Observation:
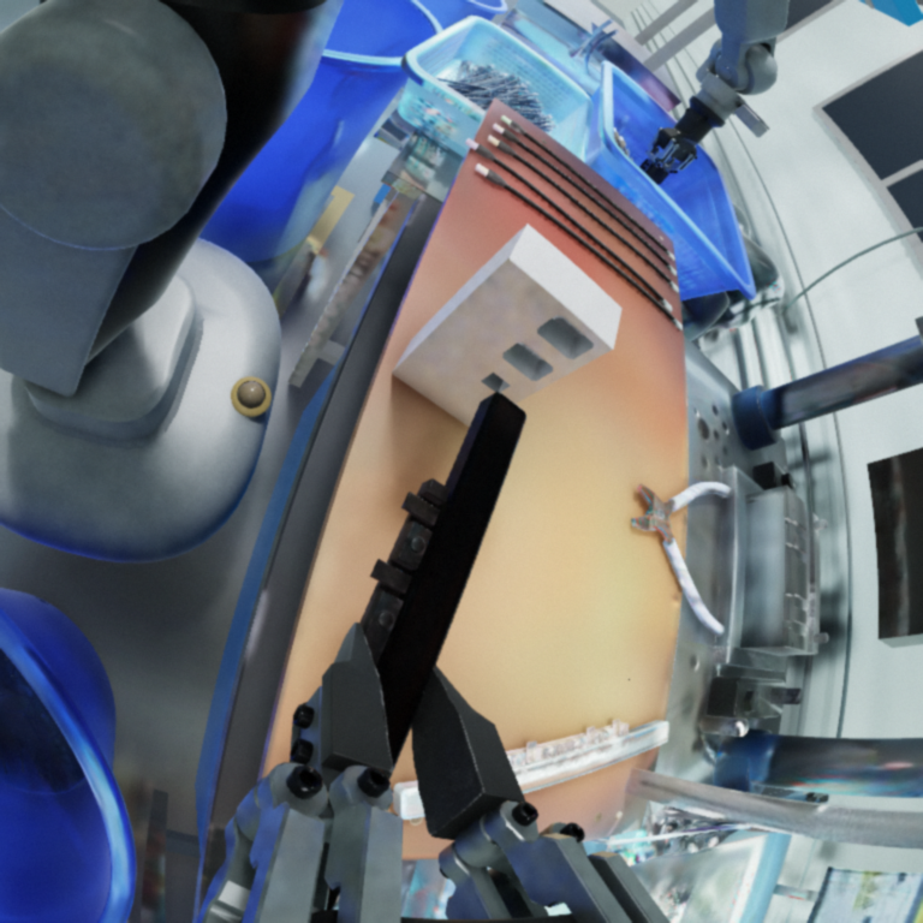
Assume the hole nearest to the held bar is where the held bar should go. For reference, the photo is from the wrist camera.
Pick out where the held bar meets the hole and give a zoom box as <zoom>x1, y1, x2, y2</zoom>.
<zoom>410, 260, 690, 540</zoom>
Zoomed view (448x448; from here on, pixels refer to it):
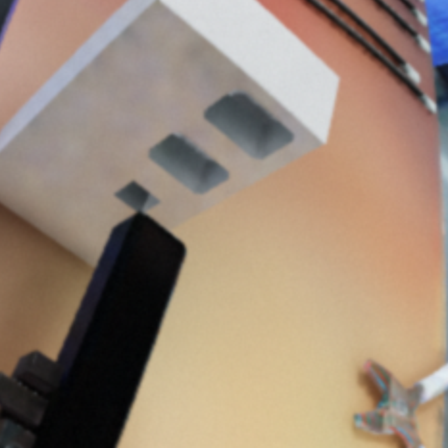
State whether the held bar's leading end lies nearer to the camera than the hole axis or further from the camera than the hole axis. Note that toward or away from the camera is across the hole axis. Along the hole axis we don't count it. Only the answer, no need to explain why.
nearer
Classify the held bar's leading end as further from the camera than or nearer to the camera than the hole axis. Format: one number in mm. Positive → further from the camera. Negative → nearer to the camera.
-4
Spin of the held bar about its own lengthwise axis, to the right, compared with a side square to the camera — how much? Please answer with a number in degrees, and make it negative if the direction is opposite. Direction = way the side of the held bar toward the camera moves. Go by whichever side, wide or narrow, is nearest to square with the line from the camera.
+26
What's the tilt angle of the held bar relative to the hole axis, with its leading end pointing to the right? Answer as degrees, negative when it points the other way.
0
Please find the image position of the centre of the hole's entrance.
(188, 164)
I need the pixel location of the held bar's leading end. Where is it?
(152, 233)
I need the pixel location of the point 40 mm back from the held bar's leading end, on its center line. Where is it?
(95, 380)
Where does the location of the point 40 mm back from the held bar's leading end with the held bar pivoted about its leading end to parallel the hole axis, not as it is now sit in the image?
(94, 381)
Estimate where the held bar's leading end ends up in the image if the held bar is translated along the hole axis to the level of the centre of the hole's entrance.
(184, 153)
